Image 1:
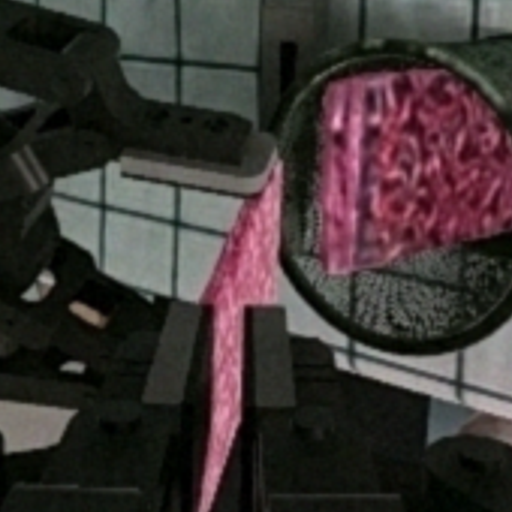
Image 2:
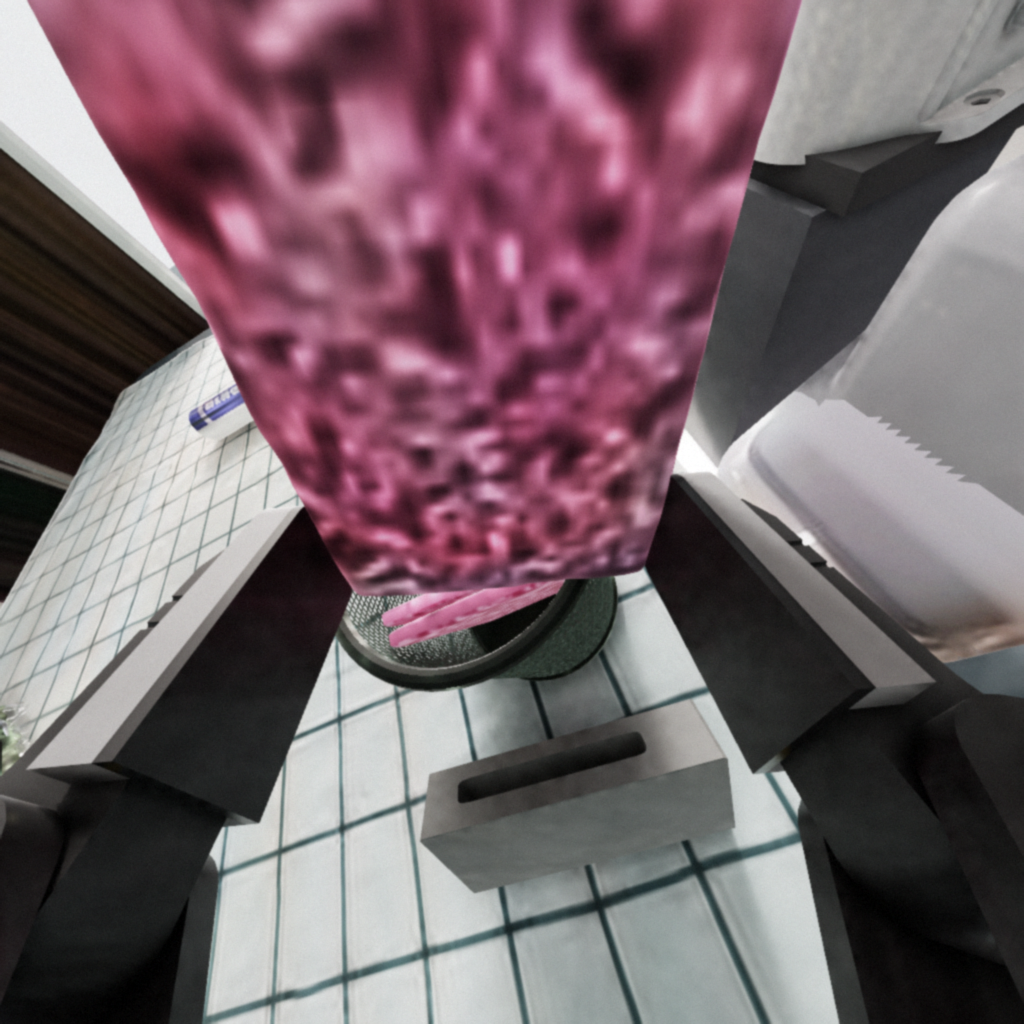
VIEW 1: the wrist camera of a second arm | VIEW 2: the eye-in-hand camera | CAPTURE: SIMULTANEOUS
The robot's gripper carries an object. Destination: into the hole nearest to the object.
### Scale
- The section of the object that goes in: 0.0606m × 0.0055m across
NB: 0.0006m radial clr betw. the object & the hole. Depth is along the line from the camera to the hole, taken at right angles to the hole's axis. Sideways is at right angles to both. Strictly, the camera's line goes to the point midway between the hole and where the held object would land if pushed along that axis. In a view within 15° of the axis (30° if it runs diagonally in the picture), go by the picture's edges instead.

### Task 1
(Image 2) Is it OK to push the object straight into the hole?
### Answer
No. Swing the object's tail end 10° left and 16° away from the camera, pivoting on its leading end. Twist it 3° counterclockwise, as seen from its tail end. Shift the object 10 mm left and 6 mm away from the camera. Then guide it straight in.
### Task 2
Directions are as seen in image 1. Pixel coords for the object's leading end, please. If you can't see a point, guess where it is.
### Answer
(271, 237)
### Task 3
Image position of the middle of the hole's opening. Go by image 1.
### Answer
(286, 124)
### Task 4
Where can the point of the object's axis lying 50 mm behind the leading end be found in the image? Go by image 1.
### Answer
(223, 360)
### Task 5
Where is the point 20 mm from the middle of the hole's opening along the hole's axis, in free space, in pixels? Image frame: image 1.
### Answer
(285, 141)
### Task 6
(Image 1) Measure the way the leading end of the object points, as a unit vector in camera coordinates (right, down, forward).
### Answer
[0.25, -0.47, 0.84]
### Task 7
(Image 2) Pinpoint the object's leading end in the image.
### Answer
(502, 581)
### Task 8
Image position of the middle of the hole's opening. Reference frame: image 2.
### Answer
(548, 767)
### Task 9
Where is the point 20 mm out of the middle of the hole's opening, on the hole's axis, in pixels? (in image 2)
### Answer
(528, 731)
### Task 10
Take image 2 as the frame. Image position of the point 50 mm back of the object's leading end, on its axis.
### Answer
(466, 298)
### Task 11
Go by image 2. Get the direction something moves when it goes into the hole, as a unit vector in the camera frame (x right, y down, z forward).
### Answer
[0.33, 0.85, 0.42]
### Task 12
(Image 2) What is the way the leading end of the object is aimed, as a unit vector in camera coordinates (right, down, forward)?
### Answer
[0.07, 0.80, 0.60]
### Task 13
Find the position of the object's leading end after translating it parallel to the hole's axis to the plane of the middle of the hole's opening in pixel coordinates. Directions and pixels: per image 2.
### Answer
(587, 767)
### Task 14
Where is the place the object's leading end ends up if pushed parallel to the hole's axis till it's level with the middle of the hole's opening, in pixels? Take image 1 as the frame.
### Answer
(277, 155)
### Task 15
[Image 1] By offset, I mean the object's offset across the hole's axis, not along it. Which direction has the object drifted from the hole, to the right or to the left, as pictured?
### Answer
It has drifted to the left.
